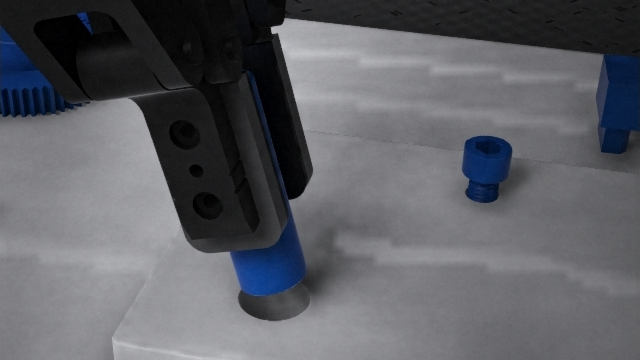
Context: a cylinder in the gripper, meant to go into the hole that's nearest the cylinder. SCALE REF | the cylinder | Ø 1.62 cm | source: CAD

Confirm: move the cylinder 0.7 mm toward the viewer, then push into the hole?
No. That move goes the wrong way. Tilt the cylinder's tail end 15° to the right and 8° toward the viewer, pivoting on its bottom. Move the cylinder 0.7 mm away from the viewer. Then guide it straight in.
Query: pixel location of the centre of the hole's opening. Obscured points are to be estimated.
[274, 297]
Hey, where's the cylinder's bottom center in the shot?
[274, 277]
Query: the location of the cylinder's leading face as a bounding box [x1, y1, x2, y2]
[240, 259, 307, 297]
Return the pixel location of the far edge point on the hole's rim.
[274, 275]
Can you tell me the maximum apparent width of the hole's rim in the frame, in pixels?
71
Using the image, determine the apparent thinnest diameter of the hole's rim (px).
44
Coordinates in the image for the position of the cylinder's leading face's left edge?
[240, 285]
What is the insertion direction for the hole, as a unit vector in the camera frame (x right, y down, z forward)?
[-0.02, 0.85, 0.53]
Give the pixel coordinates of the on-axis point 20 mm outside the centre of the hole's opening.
[274, 227]
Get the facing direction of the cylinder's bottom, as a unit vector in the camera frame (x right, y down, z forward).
[0.23, 0.88, 0.41]
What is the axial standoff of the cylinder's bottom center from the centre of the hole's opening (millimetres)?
6.2
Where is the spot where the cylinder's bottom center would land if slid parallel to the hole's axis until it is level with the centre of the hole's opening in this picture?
[274, 298]
